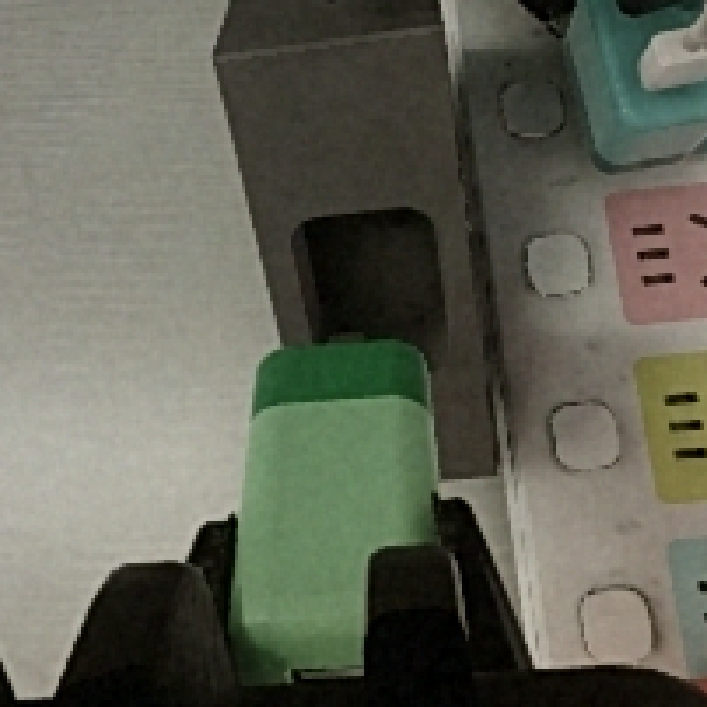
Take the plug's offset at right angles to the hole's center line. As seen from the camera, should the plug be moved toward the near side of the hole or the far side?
far
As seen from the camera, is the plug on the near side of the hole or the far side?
near
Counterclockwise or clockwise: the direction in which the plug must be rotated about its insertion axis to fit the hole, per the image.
counterclockwise
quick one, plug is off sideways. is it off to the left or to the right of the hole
to the left
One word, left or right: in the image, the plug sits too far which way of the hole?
left
